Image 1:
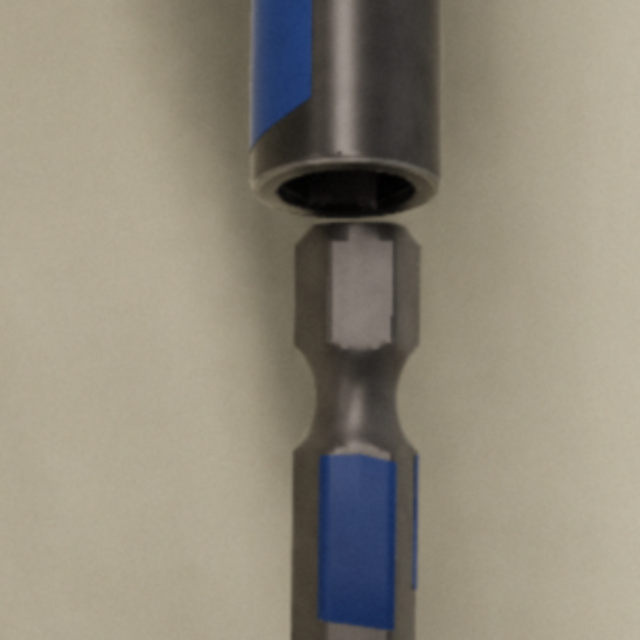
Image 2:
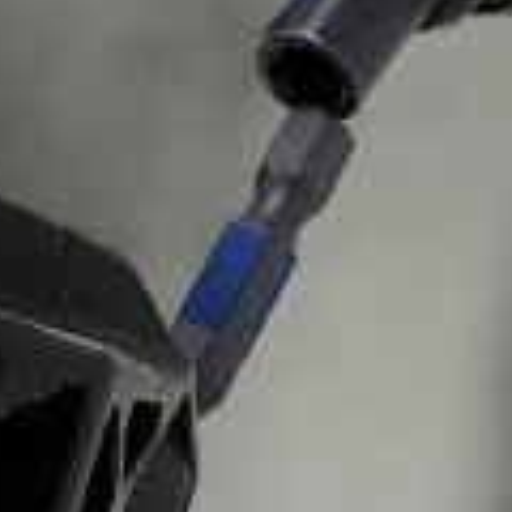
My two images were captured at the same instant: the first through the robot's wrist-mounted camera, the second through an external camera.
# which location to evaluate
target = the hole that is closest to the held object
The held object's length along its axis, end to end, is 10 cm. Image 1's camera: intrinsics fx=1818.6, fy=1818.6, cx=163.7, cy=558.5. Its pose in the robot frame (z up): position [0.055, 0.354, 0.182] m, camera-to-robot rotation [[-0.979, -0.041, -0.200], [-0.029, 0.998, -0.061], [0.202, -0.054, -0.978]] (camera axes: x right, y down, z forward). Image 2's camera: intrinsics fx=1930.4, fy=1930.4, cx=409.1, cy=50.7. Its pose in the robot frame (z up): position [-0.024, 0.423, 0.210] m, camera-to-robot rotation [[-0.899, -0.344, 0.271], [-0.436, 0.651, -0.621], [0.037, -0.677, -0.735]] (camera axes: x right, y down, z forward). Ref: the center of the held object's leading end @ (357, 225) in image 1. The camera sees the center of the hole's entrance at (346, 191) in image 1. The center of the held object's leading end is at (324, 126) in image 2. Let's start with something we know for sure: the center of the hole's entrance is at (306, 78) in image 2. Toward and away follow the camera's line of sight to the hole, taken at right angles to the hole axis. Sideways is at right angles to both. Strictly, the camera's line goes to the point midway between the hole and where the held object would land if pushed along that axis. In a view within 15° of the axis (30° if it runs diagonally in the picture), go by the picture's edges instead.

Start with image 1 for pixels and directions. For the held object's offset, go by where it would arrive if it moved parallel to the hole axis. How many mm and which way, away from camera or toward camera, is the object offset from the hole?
5 mm away from the camera.
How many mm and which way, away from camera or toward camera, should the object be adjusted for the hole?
5 mm toward the camera.
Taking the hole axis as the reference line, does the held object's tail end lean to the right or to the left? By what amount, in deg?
Left, 0.1°
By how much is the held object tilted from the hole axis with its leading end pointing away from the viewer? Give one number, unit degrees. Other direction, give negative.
-10.7
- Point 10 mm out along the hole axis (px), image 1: (344, 374)
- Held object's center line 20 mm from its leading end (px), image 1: (353, 578)
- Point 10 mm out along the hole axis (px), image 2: (248, 157)
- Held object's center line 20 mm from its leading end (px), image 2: (220, 321)
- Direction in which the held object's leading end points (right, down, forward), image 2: [0.39, -0.75, 0.53]
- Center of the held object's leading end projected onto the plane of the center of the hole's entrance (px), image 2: (326, 123)
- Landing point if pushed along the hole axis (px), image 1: (357, 217)
